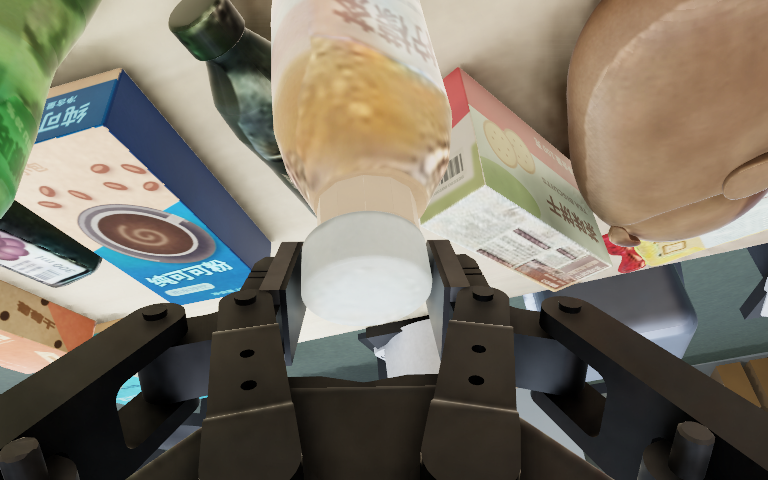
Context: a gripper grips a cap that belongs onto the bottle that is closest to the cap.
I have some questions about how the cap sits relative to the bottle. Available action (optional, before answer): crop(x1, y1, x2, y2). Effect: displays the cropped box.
crop(280, 180, 500, 400)
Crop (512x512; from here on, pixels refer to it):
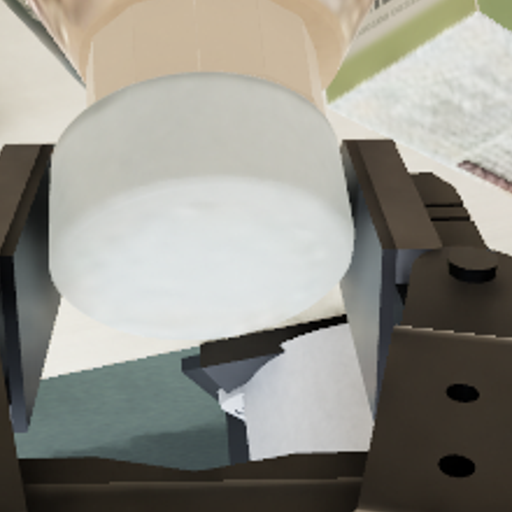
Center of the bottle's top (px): [208, 140]
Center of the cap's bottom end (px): [195, 163]
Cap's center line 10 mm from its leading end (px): [200, 225]
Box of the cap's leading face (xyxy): [50, 68, 338, 242]
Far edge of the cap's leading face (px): [201, 242]
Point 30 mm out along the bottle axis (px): [223, 342]
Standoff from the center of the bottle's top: 4.9 mm
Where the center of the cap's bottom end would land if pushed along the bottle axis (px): [193, 133]
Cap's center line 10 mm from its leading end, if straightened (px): [199, 229]
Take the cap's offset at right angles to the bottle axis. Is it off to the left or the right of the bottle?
left
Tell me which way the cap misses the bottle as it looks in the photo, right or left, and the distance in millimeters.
Left, 2.0 millimeters
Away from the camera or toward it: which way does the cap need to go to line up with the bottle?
away
